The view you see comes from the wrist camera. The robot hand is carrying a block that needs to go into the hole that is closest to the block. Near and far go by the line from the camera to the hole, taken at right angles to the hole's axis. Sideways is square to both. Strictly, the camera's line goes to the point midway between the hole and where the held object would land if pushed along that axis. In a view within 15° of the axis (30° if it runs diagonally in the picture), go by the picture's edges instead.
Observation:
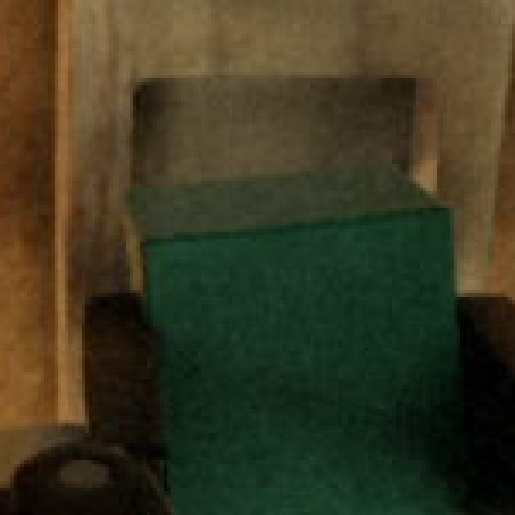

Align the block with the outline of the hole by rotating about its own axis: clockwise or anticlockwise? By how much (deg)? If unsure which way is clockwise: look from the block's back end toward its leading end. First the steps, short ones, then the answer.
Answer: Across its leading end, its midline runs from (134, 328) to (402, 297)
Matched to the hole, that would run from (134, 314) to (402, 311)
So it's rolled about 6° anticlockwise
So: Clockwise, 6°
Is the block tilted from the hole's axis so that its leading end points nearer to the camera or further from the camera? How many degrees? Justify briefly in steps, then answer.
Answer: Leading end at (269, 313)
20 mm back along its center line: (302, 371)
If it were straight, that would be at (300, 403)
The difference has a component of 28.1 px nearer to the camera
At about 8.15 px/mm, that's 28.1 / 8.15 = 3.4 mm
Its back end leans asin(3.4 / 20) = 10° that way, so its leading end points further from the camera
So: Further, 10°
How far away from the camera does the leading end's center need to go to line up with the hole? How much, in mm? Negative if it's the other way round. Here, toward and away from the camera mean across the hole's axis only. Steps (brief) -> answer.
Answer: Leading end at (269, 313), hole at (280, 227)
Gap along the axis ≈ 11.2 mm
Pushed straight in, it lands at (254, 270)
Its miss has a component of 31.4 px further from the camera
Scale that way ≈ 7.16 px/mm
Offset = 31.4 / 7.16 = 4.4 mm
So: -4.4
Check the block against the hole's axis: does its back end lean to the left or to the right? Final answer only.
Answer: Right
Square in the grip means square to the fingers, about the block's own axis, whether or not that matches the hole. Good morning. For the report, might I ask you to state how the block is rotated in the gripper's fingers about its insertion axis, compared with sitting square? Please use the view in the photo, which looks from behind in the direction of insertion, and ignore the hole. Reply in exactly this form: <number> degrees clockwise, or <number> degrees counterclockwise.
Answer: 7 degrees counterclockwise
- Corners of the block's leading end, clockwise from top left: (120, 189), (393, 158), (412, 432), (148, 463)
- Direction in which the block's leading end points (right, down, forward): [-0.04, -0.17, 0.98]
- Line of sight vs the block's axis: 20°
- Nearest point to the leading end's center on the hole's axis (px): (297, 268)
